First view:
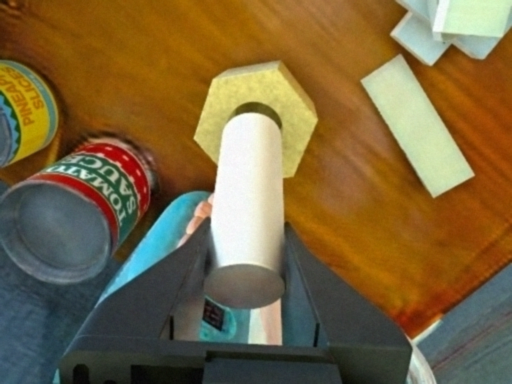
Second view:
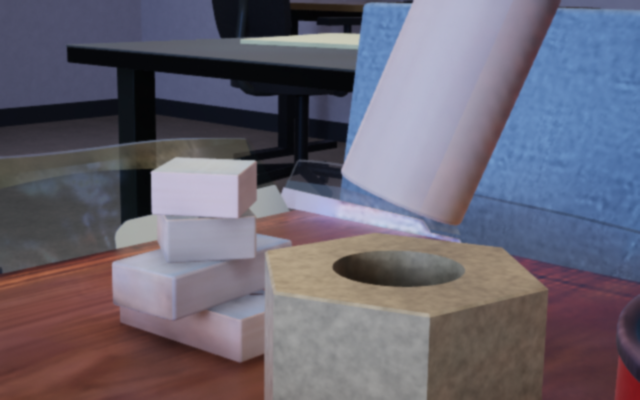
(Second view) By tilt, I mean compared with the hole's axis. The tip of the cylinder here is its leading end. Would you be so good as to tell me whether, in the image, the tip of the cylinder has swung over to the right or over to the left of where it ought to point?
It has swung 22° over to the left.

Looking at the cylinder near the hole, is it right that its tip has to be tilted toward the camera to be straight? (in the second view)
No

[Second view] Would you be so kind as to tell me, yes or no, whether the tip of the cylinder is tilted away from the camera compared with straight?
No

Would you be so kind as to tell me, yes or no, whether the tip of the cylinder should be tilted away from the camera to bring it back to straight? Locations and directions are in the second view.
Yes
